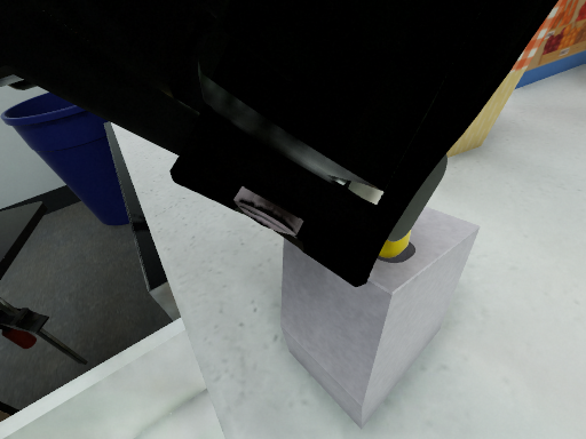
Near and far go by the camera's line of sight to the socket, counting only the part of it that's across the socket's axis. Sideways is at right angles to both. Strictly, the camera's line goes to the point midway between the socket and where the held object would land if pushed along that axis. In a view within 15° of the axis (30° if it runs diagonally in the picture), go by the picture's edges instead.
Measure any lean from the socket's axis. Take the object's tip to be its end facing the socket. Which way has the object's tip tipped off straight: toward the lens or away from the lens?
Away from the lens, by 7°.

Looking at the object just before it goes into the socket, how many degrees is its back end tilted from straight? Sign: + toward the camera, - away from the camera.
+7°

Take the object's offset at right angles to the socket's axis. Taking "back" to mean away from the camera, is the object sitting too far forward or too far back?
too far forward

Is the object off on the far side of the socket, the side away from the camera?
No

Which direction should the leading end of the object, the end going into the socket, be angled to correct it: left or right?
left

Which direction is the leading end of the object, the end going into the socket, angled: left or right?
right

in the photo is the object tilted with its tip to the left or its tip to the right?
right
